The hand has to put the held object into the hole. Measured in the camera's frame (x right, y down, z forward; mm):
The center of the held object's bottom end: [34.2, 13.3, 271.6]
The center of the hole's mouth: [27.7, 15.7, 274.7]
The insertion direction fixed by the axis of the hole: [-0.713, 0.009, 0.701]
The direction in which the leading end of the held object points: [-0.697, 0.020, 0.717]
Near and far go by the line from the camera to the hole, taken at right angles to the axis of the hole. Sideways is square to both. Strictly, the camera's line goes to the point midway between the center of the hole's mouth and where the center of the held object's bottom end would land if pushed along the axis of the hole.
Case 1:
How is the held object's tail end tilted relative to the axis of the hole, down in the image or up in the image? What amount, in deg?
Up, 1°
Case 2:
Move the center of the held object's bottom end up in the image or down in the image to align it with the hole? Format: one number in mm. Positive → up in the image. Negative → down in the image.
-2.5
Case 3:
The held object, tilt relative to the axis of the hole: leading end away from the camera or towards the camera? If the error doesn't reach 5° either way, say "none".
none
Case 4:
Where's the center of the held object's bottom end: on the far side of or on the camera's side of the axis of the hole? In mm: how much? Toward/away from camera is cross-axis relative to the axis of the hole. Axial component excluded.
Far side, 2.2 mm
